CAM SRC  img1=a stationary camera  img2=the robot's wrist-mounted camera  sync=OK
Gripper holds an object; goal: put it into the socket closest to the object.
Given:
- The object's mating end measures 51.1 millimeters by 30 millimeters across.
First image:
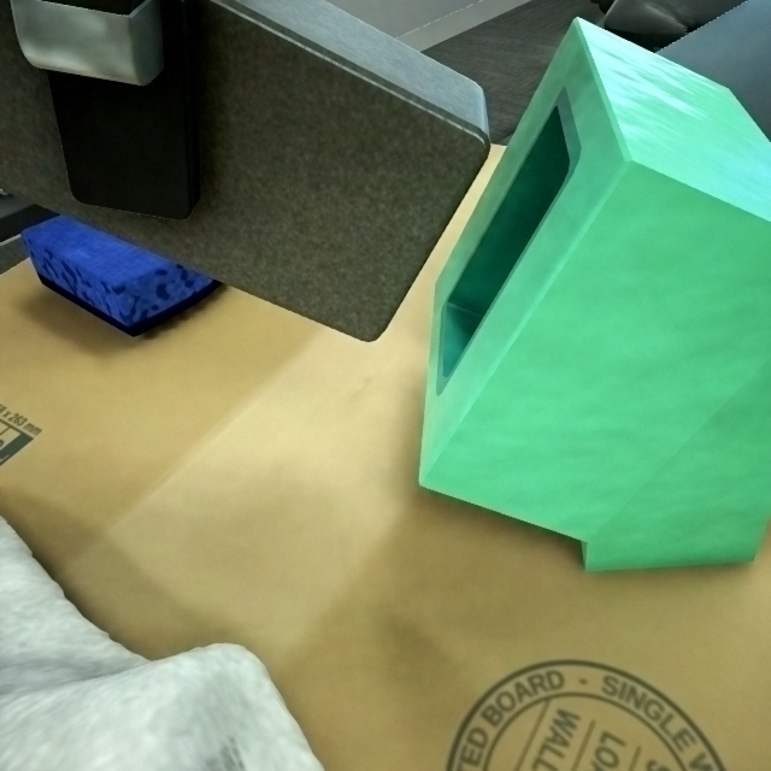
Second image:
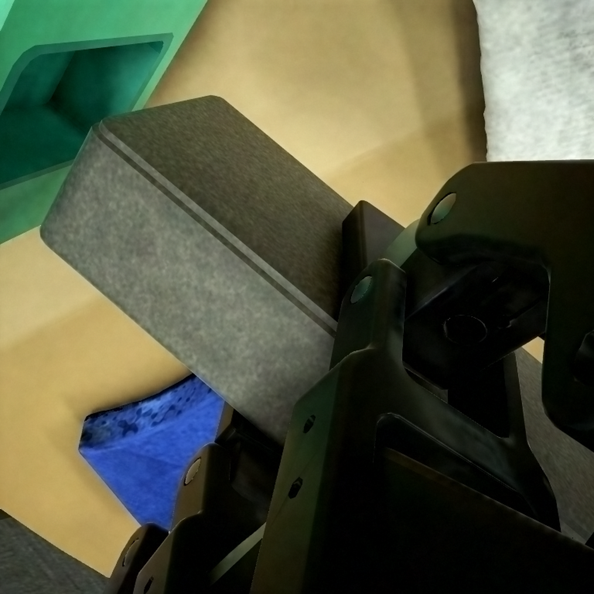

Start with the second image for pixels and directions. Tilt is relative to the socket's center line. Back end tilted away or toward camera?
toward

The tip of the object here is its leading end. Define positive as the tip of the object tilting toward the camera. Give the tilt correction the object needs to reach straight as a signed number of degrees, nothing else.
4

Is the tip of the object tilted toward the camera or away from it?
away
